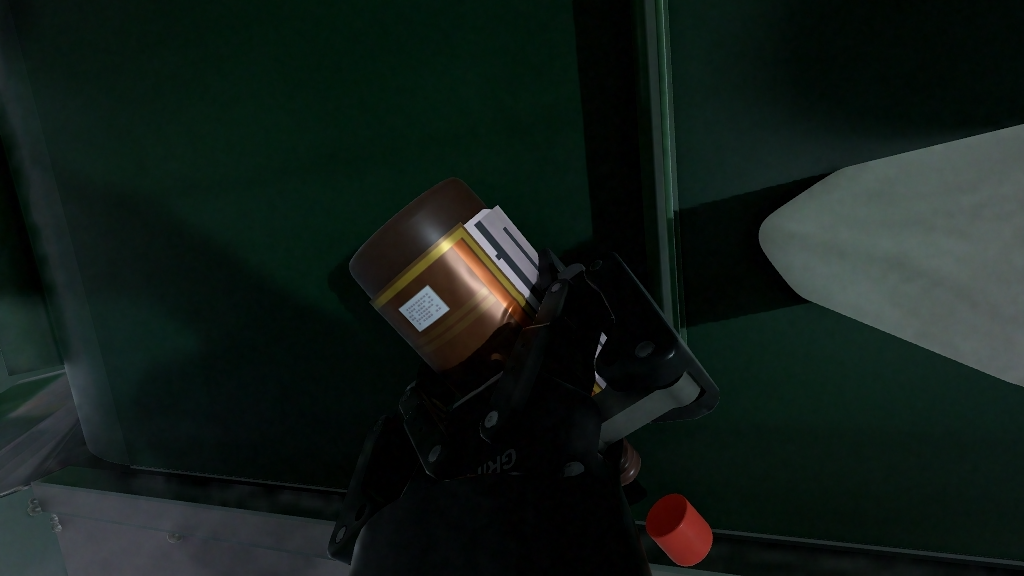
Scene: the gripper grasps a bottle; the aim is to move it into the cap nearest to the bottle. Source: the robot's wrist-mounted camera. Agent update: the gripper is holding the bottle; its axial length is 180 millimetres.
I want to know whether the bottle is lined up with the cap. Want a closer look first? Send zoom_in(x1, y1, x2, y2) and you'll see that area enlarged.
zoom_in(570, 410, 700, 540)
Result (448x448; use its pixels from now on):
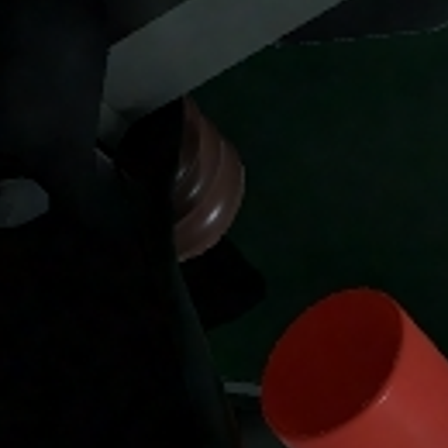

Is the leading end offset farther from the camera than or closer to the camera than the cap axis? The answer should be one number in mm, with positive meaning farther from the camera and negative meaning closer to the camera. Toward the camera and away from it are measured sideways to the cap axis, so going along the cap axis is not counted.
9

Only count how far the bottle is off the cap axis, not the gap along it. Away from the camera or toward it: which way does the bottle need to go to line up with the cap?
toward

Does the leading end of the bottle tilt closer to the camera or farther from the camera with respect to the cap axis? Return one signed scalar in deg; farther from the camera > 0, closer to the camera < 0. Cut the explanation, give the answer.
14

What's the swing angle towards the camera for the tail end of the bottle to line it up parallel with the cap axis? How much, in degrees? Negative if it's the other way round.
-14

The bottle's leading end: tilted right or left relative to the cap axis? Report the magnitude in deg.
0 degrees

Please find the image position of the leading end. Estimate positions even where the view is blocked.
(185, 202)

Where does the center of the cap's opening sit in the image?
(329, 359)

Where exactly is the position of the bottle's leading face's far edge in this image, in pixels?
(152, 165)

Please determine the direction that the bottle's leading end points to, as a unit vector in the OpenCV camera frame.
[0.64, 0.74, 0.19]

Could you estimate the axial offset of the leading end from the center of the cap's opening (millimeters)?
28 mm

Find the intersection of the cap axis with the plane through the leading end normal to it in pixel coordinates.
(204, 221)

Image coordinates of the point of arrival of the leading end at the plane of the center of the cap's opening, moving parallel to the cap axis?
(304, 335)
